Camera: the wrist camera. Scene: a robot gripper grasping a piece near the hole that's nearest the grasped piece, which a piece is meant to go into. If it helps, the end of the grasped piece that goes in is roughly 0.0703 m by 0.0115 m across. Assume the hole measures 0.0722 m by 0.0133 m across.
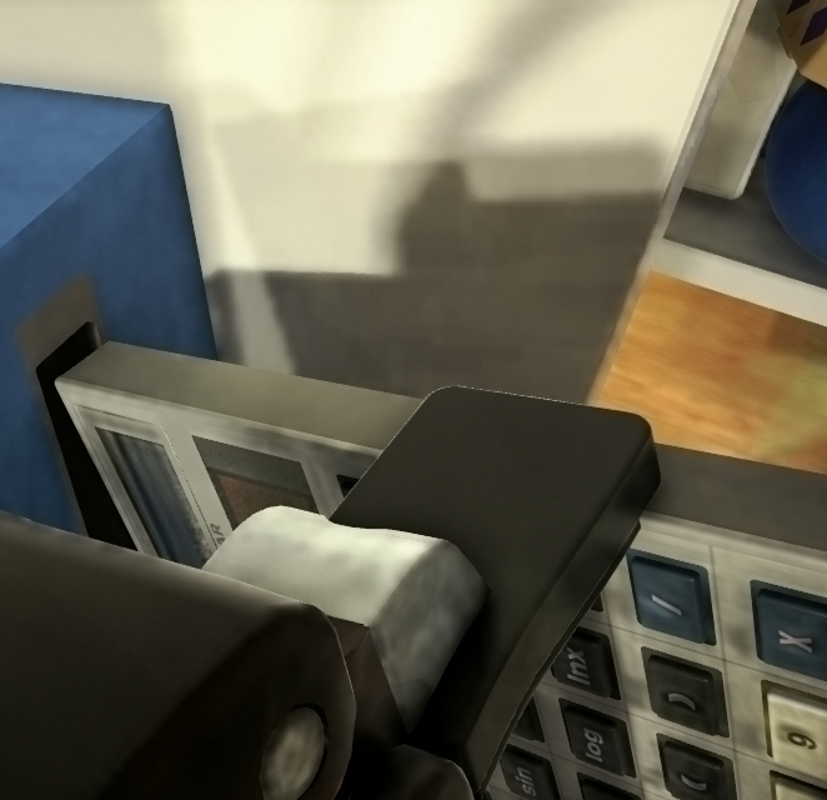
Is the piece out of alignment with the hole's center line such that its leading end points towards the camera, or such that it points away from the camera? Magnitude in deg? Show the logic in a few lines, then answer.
If it were straight, the piece would be seen about 62° from end-on
It's seen about 48° from end-on
Its tail end leans 62 - 48 = 14° towards the camera, so its leading end points away from the camera
=> 14 degrees away

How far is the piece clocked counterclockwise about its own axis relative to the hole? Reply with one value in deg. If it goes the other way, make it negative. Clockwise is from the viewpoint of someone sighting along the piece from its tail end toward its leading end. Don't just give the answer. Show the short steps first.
Across its leading end, its midline runs from [146, 569] to [192, 520]
Matched to the hole, that would run from [145, 568] to [192, 520]
So it's rolled about 2° counterclockwise
=> 2
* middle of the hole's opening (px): [118, 524]
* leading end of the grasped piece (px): [169, 544]
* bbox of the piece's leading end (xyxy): [51, 332, 261, 719]
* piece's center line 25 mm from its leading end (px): [299, 589]
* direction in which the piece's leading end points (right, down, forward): [-0.73, -0.16, 0.67]
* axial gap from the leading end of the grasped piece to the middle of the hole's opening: 9.6 mm
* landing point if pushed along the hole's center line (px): [117, 526]
